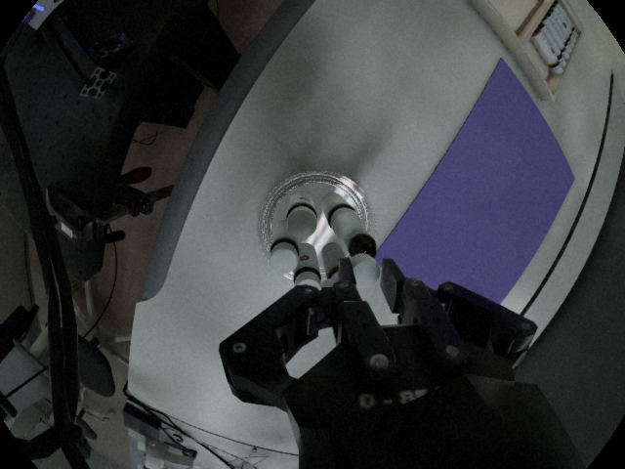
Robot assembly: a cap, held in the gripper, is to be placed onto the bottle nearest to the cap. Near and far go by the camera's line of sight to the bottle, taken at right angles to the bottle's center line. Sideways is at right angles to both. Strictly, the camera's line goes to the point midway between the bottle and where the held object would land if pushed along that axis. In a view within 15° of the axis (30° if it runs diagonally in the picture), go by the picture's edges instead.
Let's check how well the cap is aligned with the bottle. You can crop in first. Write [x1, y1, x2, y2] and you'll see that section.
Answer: [310, 200, 410, 300]
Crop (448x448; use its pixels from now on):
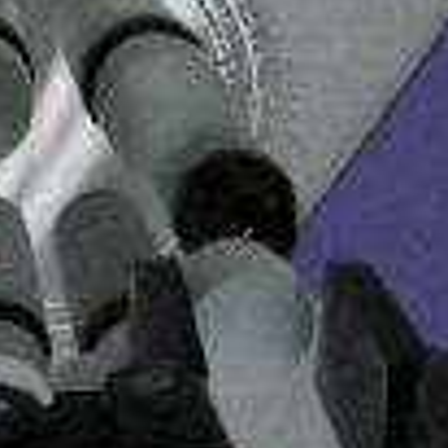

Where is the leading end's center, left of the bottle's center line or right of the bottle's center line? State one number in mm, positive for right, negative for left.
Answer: -9

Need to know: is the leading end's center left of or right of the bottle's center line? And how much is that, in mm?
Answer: Left, 9 mm

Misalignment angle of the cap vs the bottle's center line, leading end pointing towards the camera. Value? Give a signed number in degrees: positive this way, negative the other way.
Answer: -0.9
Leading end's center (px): [227, 297]
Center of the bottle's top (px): [250, 236]
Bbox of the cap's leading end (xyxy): [165, 238, 288, 354]
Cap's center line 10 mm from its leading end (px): [243, 325]
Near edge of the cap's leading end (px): [198, 248]
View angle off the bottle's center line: 27.7°
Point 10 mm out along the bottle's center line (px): [264, 259]
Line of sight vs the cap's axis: 28.9°
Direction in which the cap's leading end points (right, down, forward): [-0.06, -0.30, 0.95]
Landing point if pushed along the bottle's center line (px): [200, 246]
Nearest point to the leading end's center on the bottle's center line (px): [282, 286]
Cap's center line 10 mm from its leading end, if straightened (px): [242, 326]
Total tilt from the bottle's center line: 1.2°
